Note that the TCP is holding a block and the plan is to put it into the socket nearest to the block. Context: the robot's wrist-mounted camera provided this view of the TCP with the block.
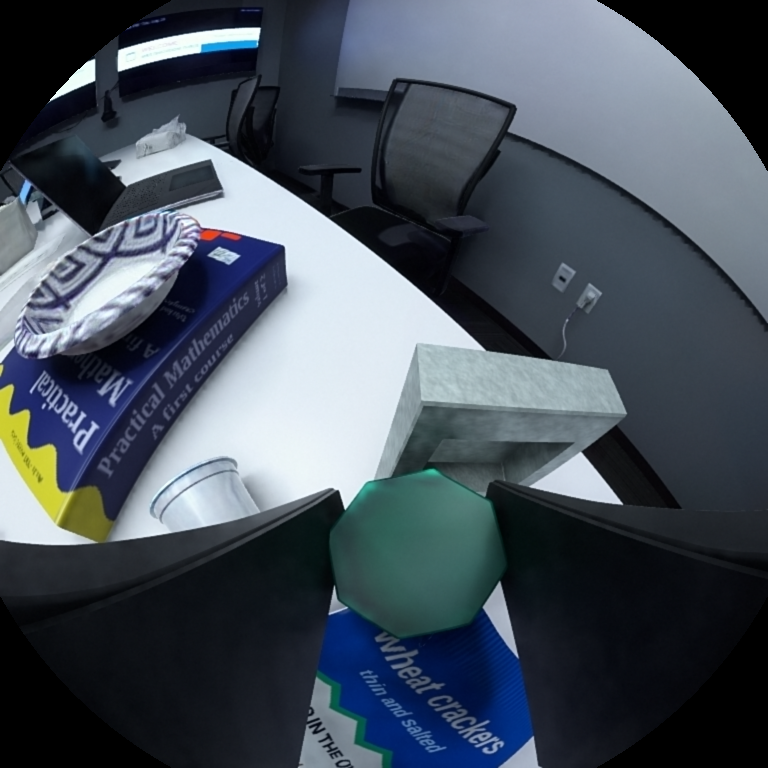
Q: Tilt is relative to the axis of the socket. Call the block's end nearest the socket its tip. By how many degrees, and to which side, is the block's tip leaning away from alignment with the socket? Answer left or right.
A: 9.1 degrees, left
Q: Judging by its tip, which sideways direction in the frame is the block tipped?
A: Left
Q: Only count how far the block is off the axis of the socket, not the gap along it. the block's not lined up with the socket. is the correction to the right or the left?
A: to the right
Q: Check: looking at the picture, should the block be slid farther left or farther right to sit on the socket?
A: Farther right
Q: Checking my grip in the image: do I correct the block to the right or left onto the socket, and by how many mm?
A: Right, 23.6 mm
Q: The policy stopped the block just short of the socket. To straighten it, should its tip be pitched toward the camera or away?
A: Its tip should be pitched away from the camera.
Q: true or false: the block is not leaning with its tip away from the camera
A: true
